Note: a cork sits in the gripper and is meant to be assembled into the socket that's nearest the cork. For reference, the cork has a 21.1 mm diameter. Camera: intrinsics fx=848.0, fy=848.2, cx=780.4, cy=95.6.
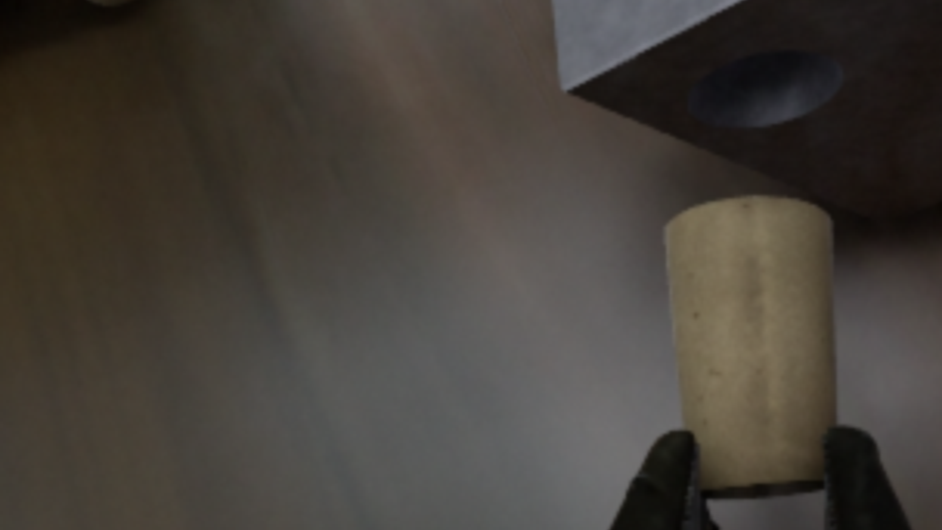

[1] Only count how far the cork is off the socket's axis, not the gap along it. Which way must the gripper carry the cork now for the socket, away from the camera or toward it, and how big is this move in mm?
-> Away from the camera, 2.0 mm.
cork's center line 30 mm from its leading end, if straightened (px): (796, 484)
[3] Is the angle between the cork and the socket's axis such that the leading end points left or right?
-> right
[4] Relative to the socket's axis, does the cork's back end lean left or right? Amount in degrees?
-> left, 7°
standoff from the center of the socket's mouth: 19.4 mm
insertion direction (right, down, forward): [-0.19, -0.88, 0.44]
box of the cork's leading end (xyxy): [665, 195, 831, 257]
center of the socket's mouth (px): (765, 92)
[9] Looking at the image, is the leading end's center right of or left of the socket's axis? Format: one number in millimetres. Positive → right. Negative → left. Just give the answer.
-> -5.8
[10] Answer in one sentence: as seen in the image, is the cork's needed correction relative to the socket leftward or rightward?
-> Its needed correction is rightward.
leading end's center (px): (748, 228)
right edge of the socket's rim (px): (843, 76)
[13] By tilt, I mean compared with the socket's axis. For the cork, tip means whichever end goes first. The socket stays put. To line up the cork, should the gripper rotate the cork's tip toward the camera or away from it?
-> Rotate the tip 4° toward the camera.
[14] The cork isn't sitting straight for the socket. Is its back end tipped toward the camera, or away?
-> Toward
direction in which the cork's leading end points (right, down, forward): [-0.08, -0.86, 0.50]
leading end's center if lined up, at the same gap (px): (793, 223)
